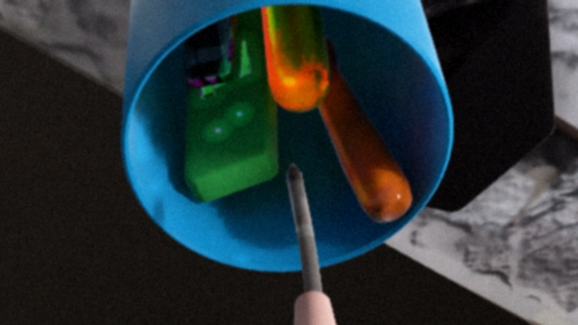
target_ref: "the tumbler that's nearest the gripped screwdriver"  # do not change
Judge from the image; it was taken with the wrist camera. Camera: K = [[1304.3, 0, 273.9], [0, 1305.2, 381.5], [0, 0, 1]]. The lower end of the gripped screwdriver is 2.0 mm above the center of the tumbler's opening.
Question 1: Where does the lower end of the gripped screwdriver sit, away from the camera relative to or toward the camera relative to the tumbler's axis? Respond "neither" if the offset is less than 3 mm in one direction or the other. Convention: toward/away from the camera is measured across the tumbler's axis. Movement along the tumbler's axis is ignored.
away

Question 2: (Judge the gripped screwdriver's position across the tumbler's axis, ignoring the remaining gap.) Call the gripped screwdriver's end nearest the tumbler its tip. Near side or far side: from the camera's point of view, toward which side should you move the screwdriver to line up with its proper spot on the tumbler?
Near side

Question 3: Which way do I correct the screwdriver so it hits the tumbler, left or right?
left

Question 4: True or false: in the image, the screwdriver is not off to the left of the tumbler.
True

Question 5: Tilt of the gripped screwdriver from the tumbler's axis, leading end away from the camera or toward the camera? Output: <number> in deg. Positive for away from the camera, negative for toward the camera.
1

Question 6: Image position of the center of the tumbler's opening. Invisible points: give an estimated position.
[287, 148]

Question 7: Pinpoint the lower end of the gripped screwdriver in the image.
[292, 165]

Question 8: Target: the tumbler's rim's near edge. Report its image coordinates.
[272, 6]

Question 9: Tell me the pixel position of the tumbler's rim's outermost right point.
[446, 130]

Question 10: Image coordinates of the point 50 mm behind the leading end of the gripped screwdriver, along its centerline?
[305, 296]

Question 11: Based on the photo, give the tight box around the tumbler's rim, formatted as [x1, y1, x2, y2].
[129, 6, 446, 267]

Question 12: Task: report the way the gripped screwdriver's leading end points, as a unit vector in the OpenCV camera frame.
[-0.05, -0.71, 0.71]

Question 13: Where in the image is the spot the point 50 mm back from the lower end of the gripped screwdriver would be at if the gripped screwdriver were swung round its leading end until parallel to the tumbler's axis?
[306, 299]

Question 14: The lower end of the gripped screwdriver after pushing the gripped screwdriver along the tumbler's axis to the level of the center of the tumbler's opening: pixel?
[291, 160]
